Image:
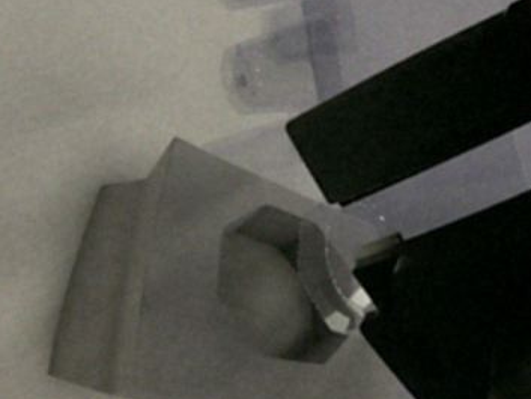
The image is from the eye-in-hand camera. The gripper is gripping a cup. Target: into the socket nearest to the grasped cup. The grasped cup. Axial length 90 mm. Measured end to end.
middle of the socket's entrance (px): (292, 282)
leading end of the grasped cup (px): (351, 265)
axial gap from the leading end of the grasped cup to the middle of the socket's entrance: 23.2 mm
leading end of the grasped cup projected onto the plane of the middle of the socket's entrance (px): (318, 282)
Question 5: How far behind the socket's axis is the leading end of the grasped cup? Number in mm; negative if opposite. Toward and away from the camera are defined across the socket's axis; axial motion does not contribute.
13.7
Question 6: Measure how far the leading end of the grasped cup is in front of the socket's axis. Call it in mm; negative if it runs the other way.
-13.7
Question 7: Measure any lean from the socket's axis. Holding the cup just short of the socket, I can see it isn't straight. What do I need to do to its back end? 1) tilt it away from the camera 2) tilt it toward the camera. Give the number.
2
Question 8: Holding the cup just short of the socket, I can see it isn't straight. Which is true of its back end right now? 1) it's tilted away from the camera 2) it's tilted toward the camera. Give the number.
1
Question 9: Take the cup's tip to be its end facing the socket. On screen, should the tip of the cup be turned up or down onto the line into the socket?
down
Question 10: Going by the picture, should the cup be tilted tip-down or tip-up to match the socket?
tip-down
